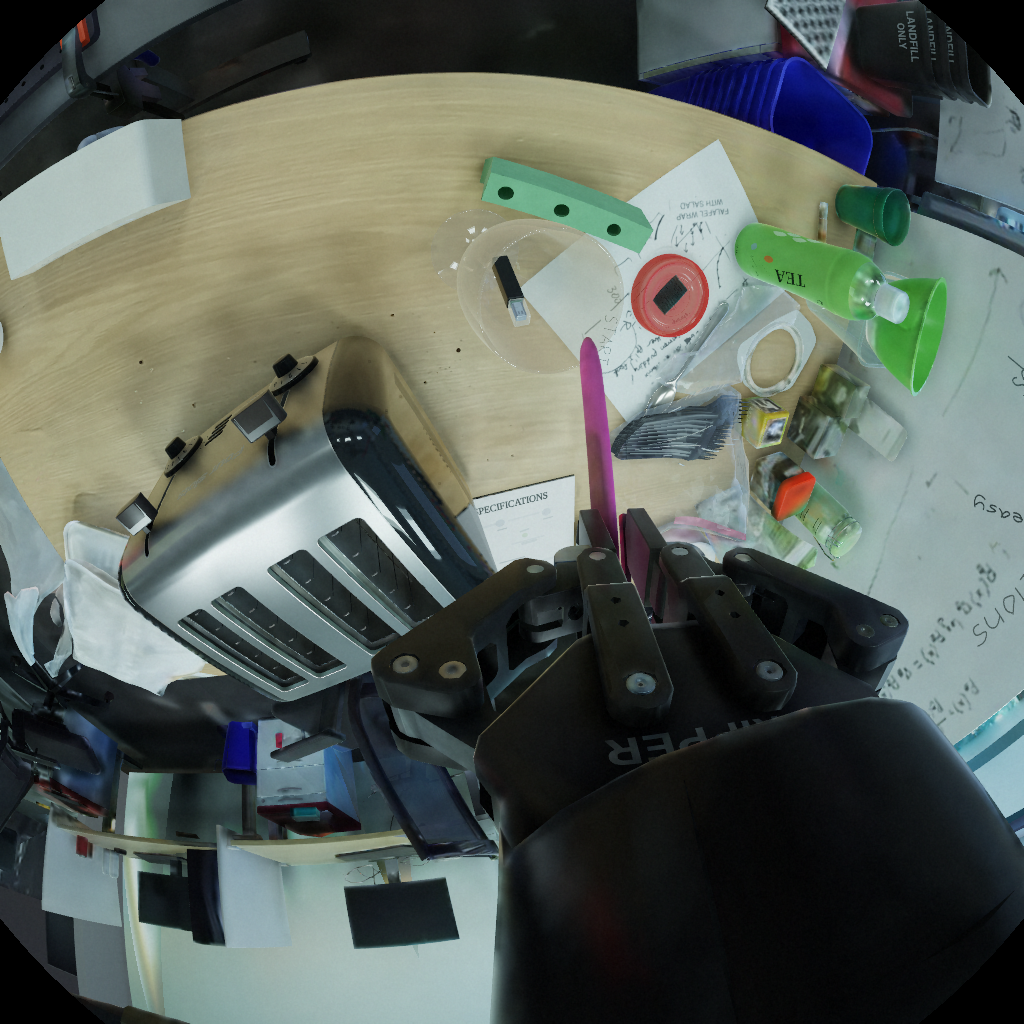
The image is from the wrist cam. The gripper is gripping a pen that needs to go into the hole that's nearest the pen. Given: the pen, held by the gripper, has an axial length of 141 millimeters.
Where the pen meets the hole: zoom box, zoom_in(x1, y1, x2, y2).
zoom_in(450, 180, 730, 460)
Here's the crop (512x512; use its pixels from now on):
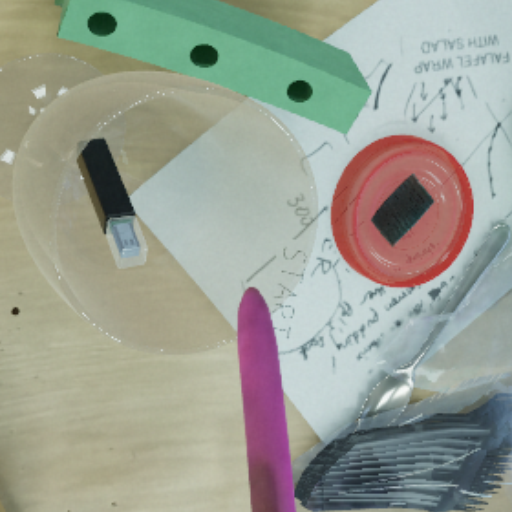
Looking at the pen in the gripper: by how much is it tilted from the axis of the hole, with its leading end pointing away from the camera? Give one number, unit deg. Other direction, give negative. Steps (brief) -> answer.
Leading end at (251, 288)
50 mm back along its center line: (270, 459)
If it were straight, that would be at (275, 429)
The difference has a component of 32.9 px away from the camera
At about 2.9 px/mm, that's 32.9 / 2.9 = 11.3 mm
Its tail end leans asin(11.3 / 50) = 13° that way, so its leading end points towards the camera
So: -13
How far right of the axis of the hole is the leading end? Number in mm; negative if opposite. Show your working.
Leading end at (251, 288), hole at (204, 56)
Gap along the axis ≈ 166.5 mm
Pushed straight in, it lands at (202, 51)
Its miss has a component of 0.7 px left
Scale that way ≈ 2.43 px/mm
Offset = 0.7 / 2.43 = 0.3 mm
So: -0.3
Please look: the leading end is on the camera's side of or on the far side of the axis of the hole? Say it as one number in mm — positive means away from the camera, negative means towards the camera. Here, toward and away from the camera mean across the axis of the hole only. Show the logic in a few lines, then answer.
Leading end at (251, 288), hole at (204, 56)
Gap along the axis ≈ 166.5 mm
Pushed straight in, it lands at (202, 51)
Its miss has a component of 4.6 px towards the camera
Scale that way ≈ 2.12 px/mm
Offset = 4.6 / 2.12 = 2.2 mm
So: -2.2
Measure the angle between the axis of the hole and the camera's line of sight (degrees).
22
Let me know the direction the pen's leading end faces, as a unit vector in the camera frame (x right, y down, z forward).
[-0.01, -0.96, 0.29]
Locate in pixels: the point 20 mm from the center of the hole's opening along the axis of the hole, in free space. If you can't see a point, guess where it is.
(208, 73)
